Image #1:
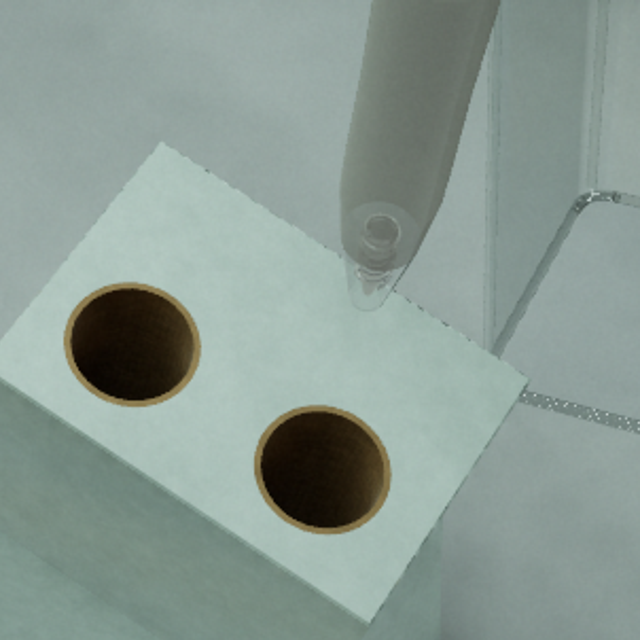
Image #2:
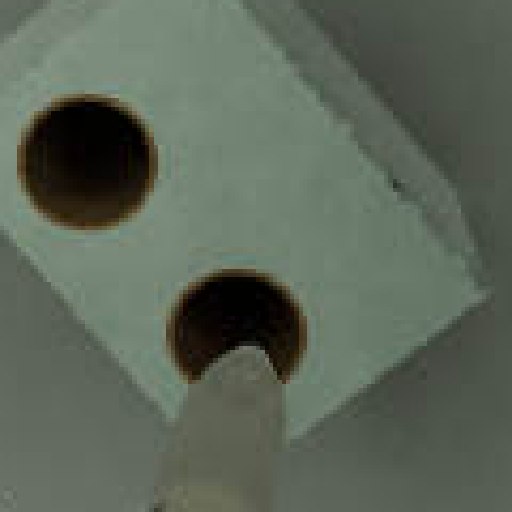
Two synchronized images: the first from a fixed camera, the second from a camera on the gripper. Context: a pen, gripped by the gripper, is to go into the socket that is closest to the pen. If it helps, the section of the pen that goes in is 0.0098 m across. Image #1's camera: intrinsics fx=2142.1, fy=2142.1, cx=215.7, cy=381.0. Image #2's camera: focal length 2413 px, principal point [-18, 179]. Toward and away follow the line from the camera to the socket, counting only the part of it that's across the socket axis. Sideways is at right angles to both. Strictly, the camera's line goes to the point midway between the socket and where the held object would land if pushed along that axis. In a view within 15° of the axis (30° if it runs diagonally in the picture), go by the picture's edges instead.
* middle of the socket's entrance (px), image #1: [322, 469]
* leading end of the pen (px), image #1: [366, 298]
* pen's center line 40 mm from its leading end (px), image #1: [421, 66]
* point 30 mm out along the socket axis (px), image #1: [378, 357]
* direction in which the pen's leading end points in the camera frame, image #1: [-0.05, 0.46, 0.89]
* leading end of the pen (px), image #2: [249, 360]
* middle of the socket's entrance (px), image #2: [236, 335]
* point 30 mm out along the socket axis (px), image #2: [236, 429]
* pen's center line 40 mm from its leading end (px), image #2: [218, 481]
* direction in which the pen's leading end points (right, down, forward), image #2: [0.17, -0.18, 0.97]
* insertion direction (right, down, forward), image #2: [0.10, -0.25, 0.96]
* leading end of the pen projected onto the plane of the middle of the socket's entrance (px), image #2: [248, 276]
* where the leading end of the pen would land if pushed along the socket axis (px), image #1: [313, 411]

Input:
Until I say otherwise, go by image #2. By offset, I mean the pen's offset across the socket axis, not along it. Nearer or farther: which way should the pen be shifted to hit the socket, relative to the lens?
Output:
Farther

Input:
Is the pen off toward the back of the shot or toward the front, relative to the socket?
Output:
Toward the front

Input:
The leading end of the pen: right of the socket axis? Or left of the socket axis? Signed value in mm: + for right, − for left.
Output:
1

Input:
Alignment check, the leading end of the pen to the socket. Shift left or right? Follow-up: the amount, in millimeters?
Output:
left, 1 mm

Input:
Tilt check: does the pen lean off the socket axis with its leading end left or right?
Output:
right

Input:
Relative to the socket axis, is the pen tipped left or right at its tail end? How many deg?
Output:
left, 4°

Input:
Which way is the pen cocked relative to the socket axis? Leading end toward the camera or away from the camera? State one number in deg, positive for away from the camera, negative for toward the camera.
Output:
4

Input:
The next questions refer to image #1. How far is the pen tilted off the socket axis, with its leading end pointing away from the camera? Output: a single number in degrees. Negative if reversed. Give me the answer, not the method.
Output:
-1
